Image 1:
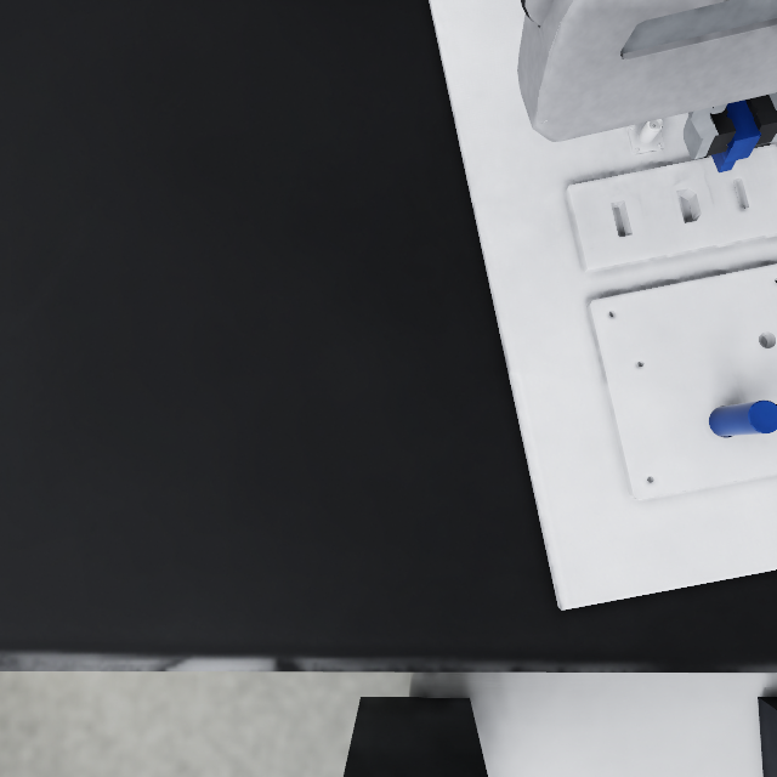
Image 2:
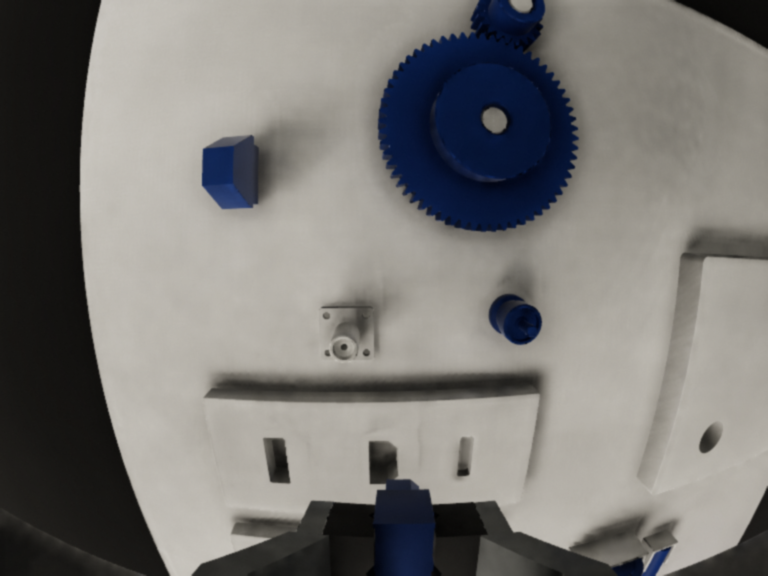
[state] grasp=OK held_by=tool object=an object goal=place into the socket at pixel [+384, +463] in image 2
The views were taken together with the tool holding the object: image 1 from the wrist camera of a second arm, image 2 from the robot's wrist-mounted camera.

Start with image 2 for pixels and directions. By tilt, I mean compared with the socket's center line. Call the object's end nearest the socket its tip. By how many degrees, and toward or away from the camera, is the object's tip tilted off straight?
14.2 degrees, away from the camera.
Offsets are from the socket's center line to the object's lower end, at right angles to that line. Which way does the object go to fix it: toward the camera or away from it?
Away from the camera, 10.0 mm.
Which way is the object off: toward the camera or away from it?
Toward the camera, 10.0 mm.
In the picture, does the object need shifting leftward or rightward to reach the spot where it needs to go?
It needs shifting leftward.
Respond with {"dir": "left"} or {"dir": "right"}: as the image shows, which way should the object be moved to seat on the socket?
{"dir": "left"}
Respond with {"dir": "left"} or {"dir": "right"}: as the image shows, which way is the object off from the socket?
{"dir": "right"}
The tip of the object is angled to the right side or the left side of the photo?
It is angled to the right side.
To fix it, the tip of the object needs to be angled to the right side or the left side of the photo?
It needs to be angled to the left side.
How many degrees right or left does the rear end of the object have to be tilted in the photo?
2.7° right.
